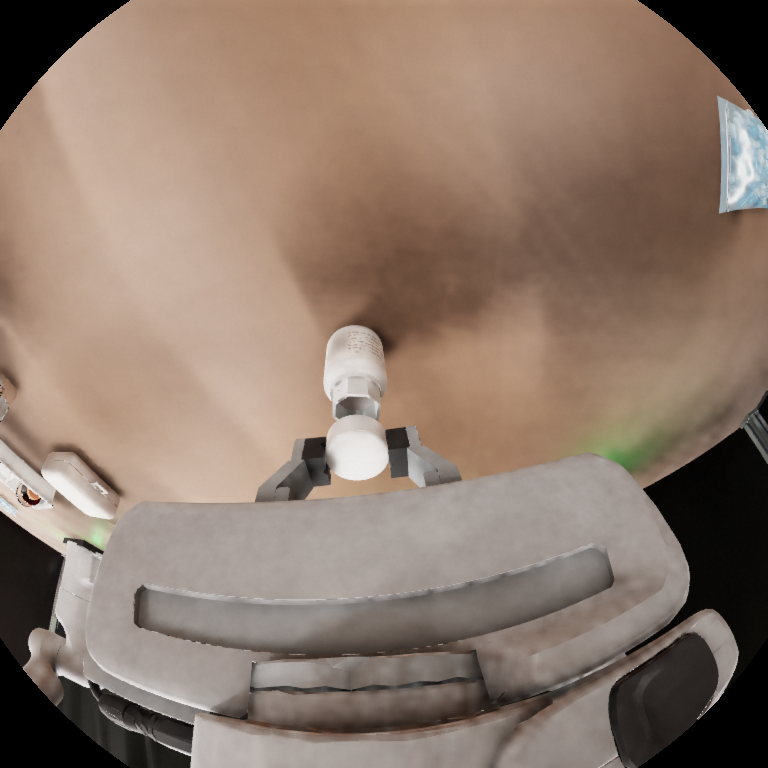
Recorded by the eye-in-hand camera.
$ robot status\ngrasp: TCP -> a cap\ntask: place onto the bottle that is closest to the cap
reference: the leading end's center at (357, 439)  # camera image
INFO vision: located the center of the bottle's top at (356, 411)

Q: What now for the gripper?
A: Tilt the cap's rear end 16 degrees to the far side, pivoting on its leading end. Shift the cap 13 mm to the near side. Then push it straight on.
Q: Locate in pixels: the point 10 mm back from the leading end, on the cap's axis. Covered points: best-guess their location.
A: (357, 452)
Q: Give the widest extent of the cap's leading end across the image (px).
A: 60
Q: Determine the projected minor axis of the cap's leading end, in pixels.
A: 48
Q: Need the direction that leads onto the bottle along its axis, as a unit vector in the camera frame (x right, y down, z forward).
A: [-0.08, -0.66, 0.74]
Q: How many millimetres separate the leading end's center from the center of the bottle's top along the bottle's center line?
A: 7 mm
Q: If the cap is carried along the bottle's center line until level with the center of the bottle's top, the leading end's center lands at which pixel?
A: (356, 429)
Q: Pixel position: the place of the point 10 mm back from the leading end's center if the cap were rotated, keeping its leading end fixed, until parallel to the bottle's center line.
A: (357, 456)
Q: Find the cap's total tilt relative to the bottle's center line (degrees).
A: 16
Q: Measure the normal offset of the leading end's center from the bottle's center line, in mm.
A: 13
